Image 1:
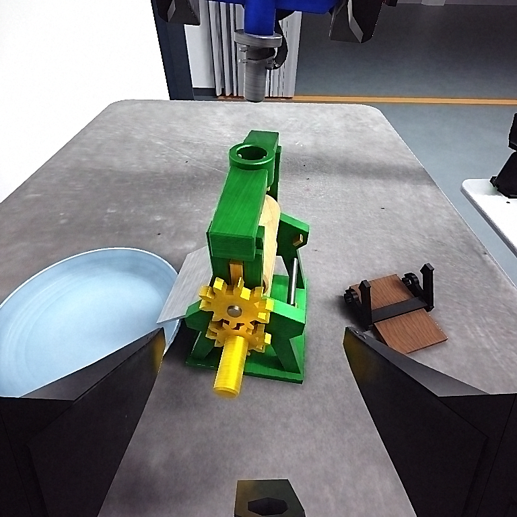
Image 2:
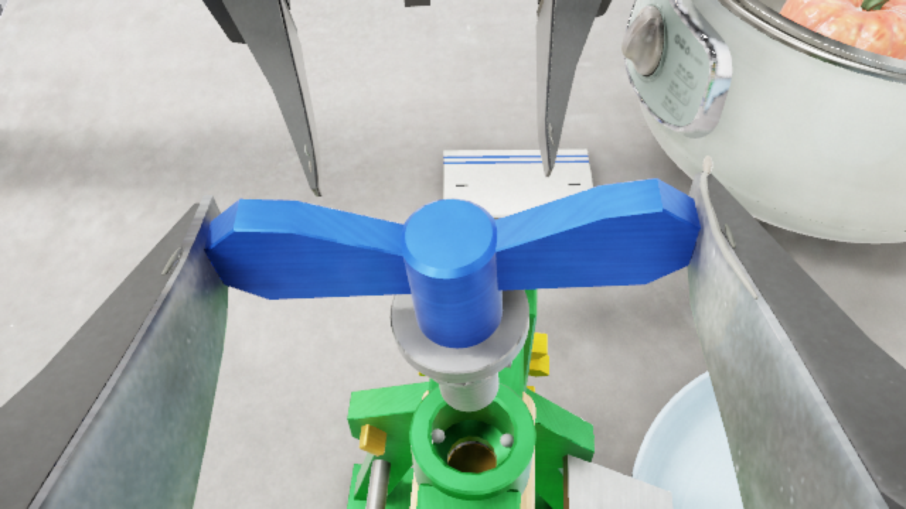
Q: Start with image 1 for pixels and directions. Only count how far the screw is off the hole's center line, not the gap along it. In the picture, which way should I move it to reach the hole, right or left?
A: left

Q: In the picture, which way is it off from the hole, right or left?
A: right

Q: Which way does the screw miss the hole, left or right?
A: right

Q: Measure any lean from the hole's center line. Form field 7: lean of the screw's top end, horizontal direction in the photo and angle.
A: Right, 4°

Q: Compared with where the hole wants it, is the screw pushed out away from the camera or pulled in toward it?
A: Pushed out
